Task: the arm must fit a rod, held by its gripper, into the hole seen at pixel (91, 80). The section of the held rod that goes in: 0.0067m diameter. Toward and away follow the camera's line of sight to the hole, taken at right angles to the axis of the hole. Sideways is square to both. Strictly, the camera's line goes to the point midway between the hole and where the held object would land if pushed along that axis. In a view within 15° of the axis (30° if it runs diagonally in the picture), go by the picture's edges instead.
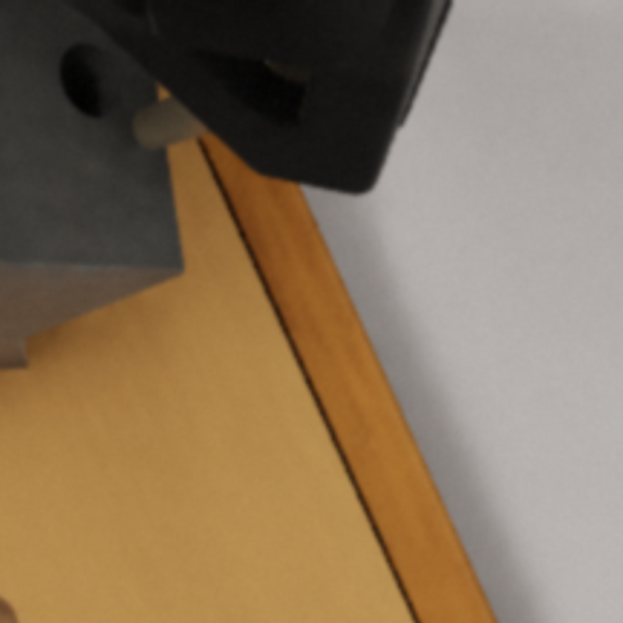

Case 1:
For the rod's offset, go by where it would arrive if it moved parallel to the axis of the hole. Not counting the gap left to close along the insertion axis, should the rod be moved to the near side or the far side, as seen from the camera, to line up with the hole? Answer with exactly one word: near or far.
near

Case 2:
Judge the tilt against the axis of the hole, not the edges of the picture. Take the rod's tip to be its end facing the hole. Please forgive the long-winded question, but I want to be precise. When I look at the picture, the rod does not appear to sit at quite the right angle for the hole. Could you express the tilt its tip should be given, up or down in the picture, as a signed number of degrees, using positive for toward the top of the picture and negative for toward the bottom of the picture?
-3°

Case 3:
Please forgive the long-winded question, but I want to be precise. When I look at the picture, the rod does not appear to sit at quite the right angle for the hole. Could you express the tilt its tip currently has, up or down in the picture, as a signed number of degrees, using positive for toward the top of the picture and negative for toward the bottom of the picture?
+3°

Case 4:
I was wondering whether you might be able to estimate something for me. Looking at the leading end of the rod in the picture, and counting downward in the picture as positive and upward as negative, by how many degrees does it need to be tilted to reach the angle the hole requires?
+3°

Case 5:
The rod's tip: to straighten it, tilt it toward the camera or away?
Toward, by 4°.

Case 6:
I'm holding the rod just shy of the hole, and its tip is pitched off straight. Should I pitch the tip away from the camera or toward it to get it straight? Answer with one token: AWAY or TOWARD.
TOWARD

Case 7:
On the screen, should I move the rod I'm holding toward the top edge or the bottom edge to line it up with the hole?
top

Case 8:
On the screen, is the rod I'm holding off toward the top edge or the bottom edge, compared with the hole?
bottom
